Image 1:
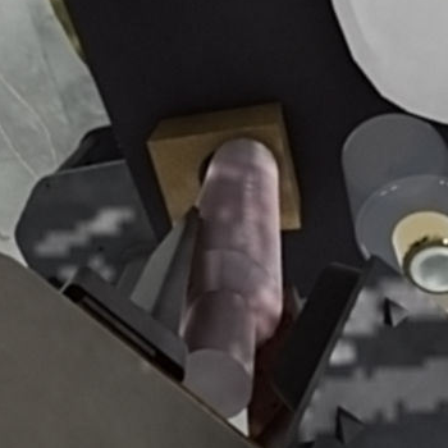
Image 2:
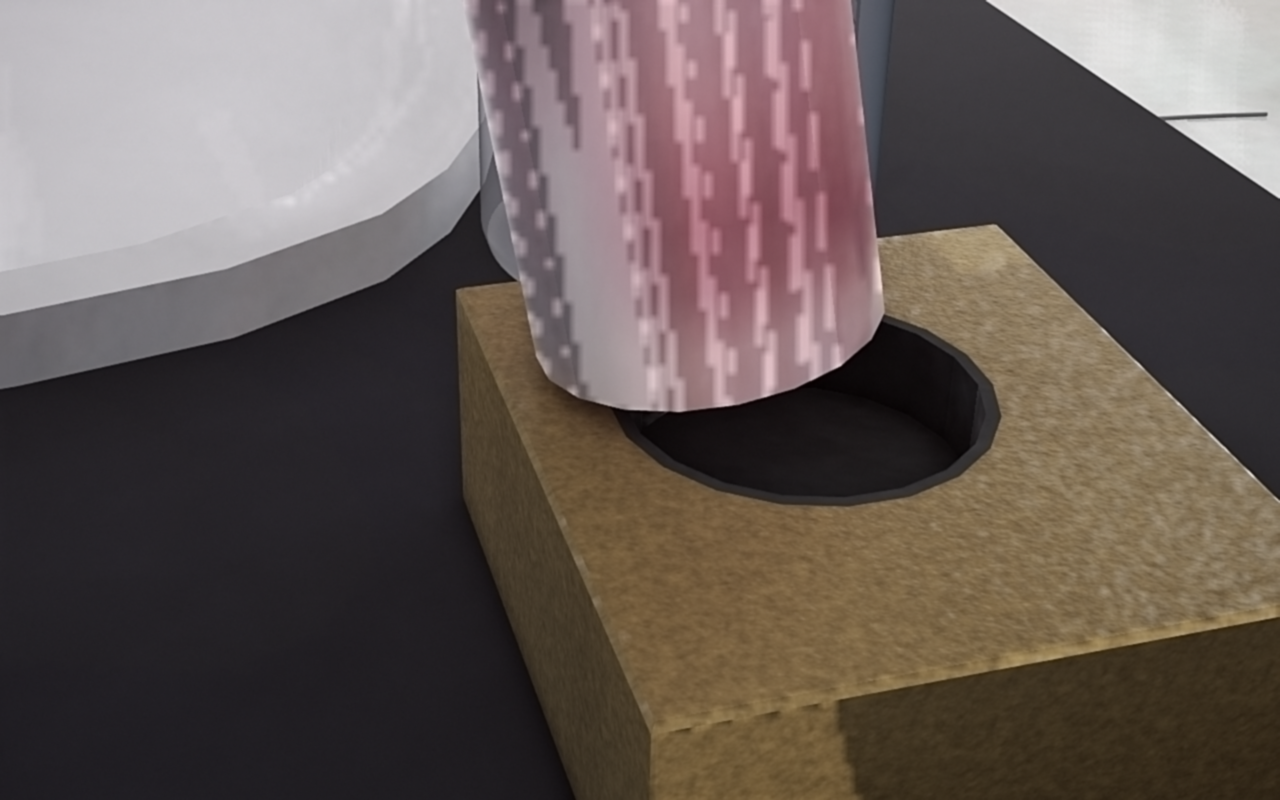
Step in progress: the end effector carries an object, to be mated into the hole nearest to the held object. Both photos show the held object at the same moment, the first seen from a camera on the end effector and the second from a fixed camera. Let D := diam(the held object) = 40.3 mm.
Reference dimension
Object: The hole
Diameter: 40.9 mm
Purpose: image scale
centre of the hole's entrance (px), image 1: (232, 178)
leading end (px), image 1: (243, 170)
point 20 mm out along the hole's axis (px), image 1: (227, 198)
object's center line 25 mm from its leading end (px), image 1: (240, 188)
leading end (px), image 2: (708, 321)
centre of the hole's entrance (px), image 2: (803, 393)
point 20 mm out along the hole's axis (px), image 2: (816, 237)
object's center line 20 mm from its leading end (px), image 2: (683, 162)
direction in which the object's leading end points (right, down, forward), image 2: [0.16, 0.86, 0.48]
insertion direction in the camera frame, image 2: [-0.02, 0.85, 0.53]
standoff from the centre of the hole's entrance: 5.4 mm
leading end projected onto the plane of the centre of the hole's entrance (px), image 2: (706, 361)
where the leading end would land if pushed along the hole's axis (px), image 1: (244, 165)
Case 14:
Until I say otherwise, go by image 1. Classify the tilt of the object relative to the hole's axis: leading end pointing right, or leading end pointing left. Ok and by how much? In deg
1° left
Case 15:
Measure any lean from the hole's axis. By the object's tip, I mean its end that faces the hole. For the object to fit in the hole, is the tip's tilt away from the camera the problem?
Yes
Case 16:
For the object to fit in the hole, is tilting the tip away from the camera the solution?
No
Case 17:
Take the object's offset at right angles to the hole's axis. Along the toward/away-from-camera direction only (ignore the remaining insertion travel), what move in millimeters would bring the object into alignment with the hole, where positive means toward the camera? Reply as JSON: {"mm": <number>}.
{"mm": -11.7}
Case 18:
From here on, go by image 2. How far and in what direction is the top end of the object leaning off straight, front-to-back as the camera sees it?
2° away from the camera
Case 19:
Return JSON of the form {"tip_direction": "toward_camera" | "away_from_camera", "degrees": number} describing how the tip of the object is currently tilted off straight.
{"tip_direction": "toward_camera", "degrees": 2}
